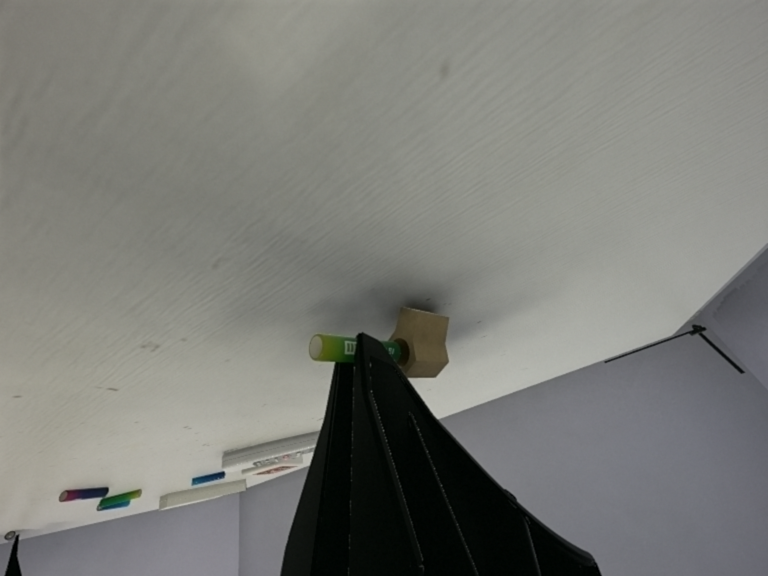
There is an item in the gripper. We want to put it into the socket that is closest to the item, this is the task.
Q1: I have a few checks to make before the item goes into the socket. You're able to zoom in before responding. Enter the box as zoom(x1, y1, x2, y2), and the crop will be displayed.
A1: zoom(330, 280, 440, 390)
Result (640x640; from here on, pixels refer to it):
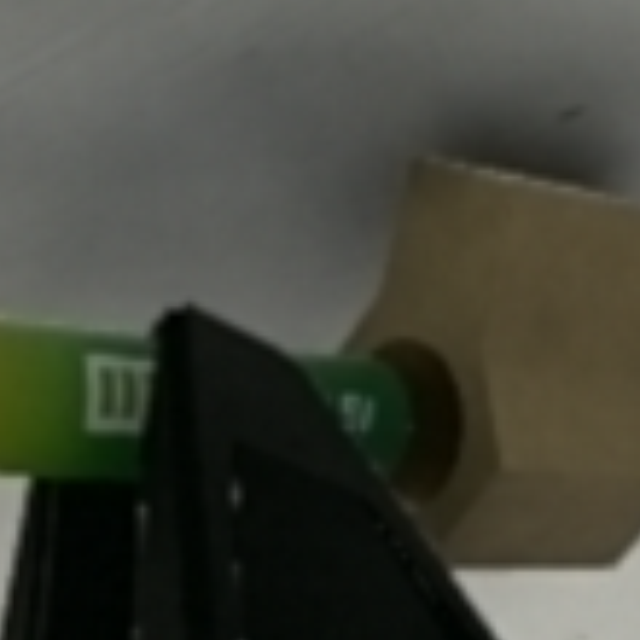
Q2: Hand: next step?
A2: Tilt the item's tail end 5 degrees to the far side, pivoting on its leading end. Then slide it straight in.
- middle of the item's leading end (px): [375, 421]
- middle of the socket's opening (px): [401, 424]
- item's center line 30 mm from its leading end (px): [92, 402]
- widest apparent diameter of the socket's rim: 176 px
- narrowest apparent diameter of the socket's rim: 120 px
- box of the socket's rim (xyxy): [343, 337, 463, 513]
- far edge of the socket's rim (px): [343, 420]
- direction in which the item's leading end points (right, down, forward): [0.68, 0.20, 0.70]
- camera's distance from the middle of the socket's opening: 14.4 cm
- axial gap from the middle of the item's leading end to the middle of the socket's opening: 3.4 mm
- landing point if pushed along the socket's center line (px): [405, 423]
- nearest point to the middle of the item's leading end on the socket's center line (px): [371, 422]
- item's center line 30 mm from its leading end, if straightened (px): [68, 402]
